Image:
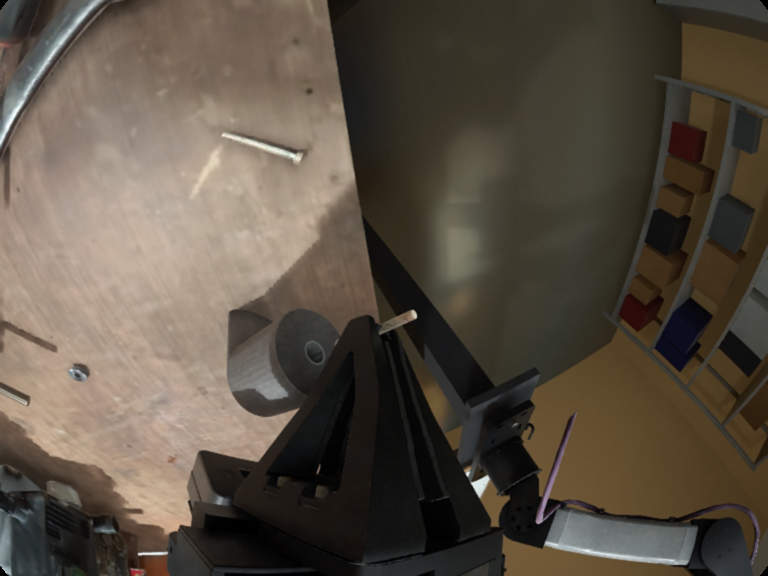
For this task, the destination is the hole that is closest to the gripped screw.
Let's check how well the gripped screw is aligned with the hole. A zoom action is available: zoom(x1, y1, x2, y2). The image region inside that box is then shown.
zoom(260, 320, 360, 420)
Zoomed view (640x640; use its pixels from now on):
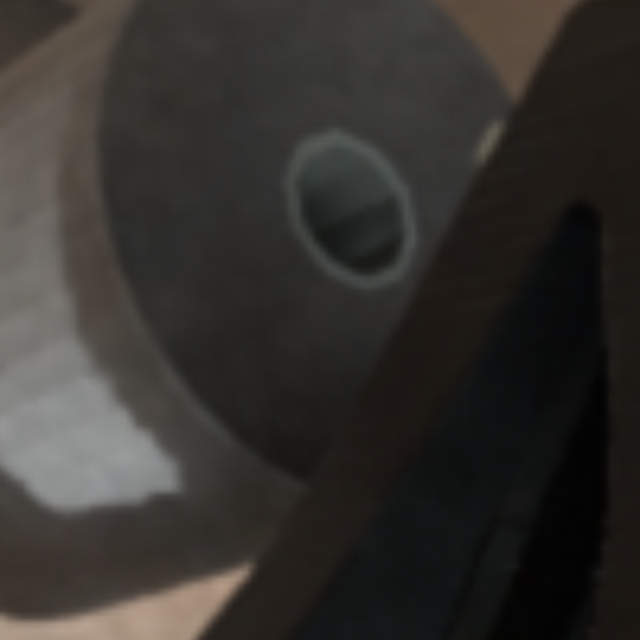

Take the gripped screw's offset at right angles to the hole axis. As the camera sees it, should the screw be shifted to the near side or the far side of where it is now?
the far side

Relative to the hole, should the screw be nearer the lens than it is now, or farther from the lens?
Farther

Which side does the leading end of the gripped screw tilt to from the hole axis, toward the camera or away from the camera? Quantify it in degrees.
away, 7 degrees
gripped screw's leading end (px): (515, 172)
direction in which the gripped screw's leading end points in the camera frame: [-0.70, 0.39, 0.60]
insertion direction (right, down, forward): [-0.76, 0.43, 0.49]

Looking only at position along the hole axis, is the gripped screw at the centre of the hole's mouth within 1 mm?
no
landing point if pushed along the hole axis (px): (351, 249)
